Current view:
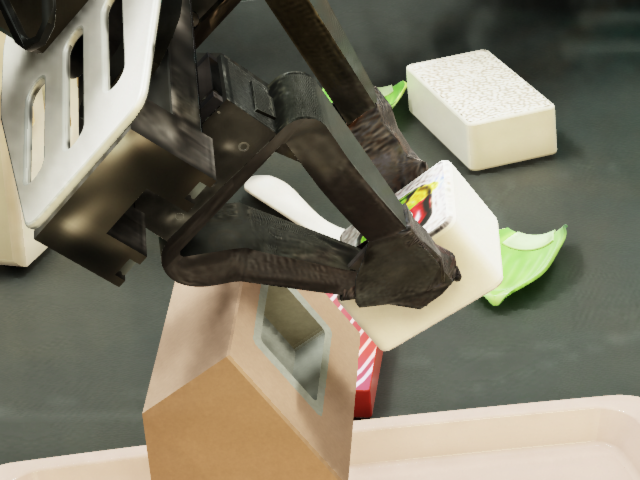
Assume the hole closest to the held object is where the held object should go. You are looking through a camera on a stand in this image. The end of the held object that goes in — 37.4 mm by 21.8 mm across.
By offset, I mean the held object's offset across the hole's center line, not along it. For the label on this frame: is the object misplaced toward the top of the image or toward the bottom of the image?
Bottom

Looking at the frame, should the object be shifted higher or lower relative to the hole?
Higher

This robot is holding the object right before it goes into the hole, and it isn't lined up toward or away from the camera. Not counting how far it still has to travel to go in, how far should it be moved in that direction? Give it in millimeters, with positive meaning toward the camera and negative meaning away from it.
-3.8 mm

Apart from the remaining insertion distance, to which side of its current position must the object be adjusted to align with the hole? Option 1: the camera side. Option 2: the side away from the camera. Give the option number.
2

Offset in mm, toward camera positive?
3.8 mm

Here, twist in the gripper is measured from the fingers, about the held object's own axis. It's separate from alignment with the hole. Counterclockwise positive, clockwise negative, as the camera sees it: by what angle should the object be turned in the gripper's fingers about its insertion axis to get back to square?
11°

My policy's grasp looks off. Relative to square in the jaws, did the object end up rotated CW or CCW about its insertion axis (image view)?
CW

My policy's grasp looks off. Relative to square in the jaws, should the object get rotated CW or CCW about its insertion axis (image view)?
CCW

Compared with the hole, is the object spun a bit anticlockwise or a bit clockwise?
anticlockwise

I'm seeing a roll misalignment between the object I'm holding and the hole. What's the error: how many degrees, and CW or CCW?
2° CCW

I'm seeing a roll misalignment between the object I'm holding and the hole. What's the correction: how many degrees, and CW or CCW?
2° CW
